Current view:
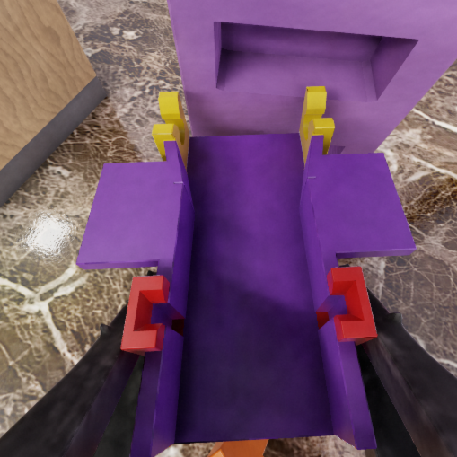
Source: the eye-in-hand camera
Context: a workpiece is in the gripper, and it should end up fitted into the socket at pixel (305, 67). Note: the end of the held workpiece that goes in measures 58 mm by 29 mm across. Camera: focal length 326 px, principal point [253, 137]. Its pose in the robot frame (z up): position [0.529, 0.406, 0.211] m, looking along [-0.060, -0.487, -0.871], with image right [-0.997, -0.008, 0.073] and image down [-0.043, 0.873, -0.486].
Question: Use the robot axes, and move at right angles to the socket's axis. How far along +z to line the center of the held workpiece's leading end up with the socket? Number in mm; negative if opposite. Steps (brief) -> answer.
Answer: Move right ≈ 22.2 mm, along [-0.99, 0.04, 0.12]
Move farther from the camera ≈ -18.4 mm, along [-0.12, 0.00, -0.99]
z: 22.2 × 0.12 + -18.4 × -0.99 = 20.9 mm
Final answer: 20.9

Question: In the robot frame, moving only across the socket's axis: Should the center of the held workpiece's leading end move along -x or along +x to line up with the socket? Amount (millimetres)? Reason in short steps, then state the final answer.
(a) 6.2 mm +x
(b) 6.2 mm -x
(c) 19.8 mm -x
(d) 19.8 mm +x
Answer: Move right ≈ 22.2 mm, along [-0.99, 0.04, 0.12]
Move farther from the camera ≈ -18.4 mm, along [-0.12, 0.00, -0.99]
x: 22.2 × -0.99 + -18.4 × -0.12 = -19.8 mm
Final answer: c

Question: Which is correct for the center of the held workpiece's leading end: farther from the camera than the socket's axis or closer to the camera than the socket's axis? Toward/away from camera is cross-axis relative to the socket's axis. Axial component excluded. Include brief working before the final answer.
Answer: Leading end at [243, 115], socket at [305, 67]
Gap along the axis ≈ 7.9 mm
Pushed straight in, it lands at [244, 99]
Its miss has a component of 31.5 px farther from the camera
Scale that way ≈ 1.71 px/mm
Offset = 31.5 / 1.71 = 18.4 mm
Final answer: Farther

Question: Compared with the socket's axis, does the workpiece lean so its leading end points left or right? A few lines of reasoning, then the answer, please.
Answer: Leading end at [243, 115]
50 mm back along its center line: [247, 244]
If it were straight, that would be at [234, 250]
The difference has a component of 15.0 px right
At about 3.31 px/mm, that's 15.0 / 3.31 = 4.5 mm
Its back end leans asin(4.5 / 50) = 5° that way, so its leading end points left
Final answer: Left

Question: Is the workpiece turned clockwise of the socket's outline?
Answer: No.

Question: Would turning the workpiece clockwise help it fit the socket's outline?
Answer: Yes.

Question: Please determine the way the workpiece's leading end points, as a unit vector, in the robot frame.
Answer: [0.04, -0.99, -0.15]

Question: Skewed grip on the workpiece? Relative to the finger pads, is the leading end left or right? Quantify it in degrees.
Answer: Left, 1°

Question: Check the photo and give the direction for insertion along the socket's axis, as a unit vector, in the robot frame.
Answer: [-0.04, -1.00, 0.00]

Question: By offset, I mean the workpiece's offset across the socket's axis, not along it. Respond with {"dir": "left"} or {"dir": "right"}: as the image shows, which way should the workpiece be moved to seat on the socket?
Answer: {"dir": "right"}

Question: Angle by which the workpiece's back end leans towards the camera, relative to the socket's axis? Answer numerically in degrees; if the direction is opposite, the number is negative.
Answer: 8

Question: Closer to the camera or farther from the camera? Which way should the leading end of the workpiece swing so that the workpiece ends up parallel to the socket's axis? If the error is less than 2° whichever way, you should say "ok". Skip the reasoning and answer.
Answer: Closer

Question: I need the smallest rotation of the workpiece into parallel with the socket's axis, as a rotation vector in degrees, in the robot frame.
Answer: [-8, 0, -4]
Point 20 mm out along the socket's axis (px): [308, 116]
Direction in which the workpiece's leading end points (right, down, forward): [-0.04, -0.79, 0.61]
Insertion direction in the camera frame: [0.04, -0.87, 0.49]
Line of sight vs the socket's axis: 49°
